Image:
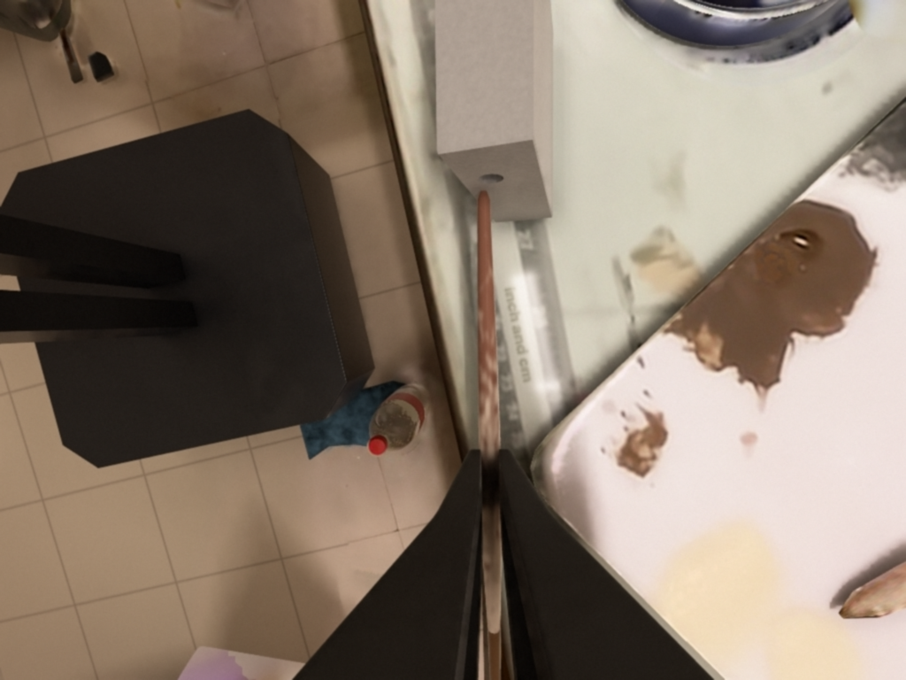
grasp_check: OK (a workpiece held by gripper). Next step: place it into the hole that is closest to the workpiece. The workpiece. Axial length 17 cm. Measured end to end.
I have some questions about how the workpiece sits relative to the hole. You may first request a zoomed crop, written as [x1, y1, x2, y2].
[410, 140, 590, 320]
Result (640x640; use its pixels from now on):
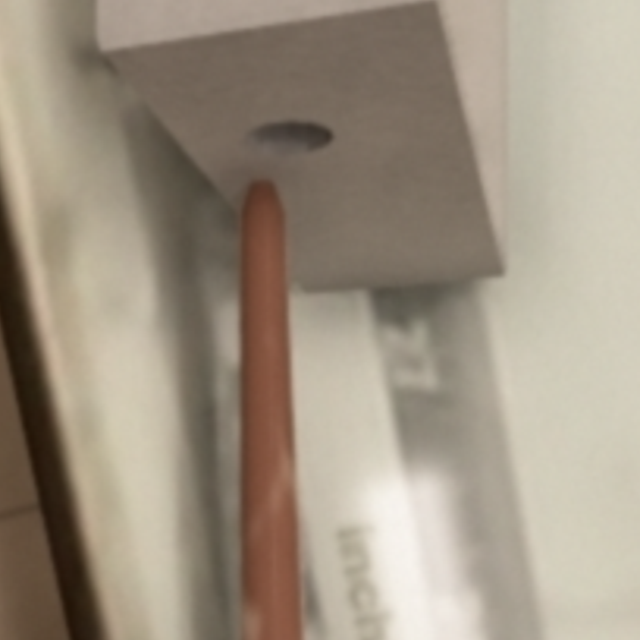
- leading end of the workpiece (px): (261, 182)
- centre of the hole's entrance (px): (287, 139)
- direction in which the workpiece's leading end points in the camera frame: [-0.04, -0.98, -0.19]
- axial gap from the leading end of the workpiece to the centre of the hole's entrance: 0 mm
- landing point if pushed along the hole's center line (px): (261, 179)

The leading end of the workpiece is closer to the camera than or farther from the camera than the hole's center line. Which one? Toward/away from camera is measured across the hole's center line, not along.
farther

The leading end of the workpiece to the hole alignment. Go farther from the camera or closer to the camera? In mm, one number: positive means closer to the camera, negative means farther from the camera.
+7

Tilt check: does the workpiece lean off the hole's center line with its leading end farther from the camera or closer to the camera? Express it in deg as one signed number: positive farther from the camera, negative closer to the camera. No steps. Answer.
-8
